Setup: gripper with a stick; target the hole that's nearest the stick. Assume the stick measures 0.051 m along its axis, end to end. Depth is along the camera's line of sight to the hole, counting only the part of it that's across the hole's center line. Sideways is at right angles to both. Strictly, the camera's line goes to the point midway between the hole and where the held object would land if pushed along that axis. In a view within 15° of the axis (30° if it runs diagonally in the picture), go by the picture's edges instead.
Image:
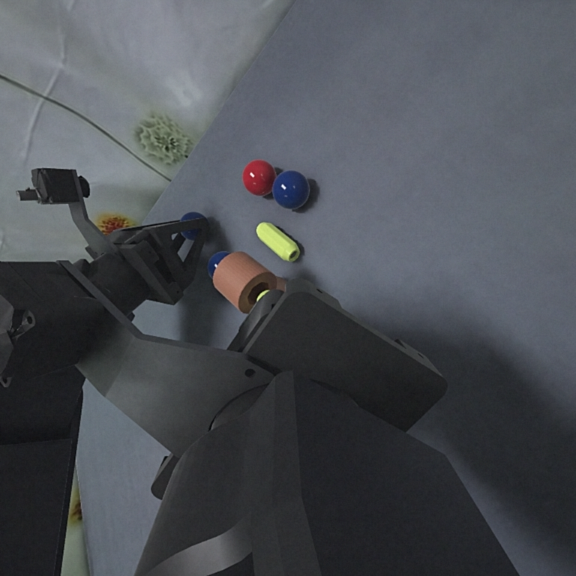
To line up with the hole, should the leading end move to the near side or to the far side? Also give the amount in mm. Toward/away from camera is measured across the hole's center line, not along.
Near side, 2 mm
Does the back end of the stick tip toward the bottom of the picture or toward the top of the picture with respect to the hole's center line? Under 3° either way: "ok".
Down
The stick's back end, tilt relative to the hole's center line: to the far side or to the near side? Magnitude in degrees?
Near side, 1°
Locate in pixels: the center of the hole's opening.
(258, 293)
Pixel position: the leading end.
(264, 297)
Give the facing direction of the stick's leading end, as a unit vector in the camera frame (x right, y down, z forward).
[-0.59, -0.59, 0.54]
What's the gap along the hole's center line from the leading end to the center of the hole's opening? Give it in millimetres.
5 mm
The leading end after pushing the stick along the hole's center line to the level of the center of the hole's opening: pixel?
(260, 293)
